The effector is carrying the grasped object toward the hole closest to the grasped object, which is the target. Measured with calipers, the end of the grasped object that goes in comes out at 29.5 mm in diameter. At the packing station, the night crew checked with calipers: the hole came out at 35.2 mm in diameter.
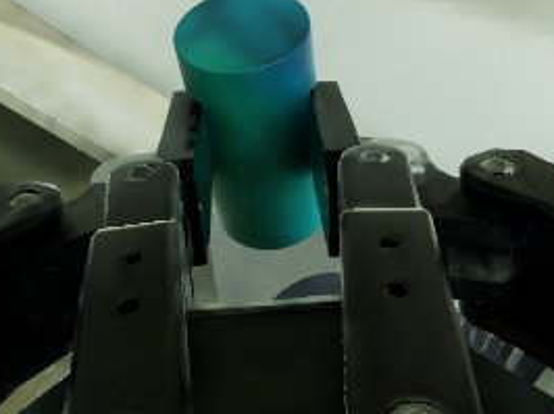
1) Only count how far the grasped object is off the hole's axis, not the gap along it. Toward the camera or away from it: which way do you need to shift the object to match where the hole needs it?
Toward
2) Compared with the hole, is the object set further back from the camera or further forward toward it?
Further back
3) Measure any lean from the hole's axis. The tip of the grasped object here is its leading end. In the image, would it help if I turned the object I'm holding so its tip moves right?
Yes
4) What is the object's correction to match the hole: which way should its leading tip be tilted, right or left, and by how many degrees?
Right, 11 degrees
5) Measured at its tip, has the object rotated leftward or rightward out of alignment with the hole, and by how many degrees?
Leftward, 11°
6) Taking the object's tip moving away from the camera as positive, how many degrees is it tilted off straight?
20°
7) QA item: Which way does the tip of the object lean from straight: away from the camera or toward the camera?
The tip leans 20° away from the camera.
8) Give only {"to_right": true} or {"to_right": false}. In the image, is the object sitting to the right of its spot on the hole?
{"to_right": true}
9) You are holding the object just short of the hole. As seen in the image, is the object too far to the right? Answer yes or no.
Yes
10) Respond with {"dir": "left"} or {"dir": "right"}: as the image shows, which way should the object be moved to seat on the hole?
{"dir": "left"}
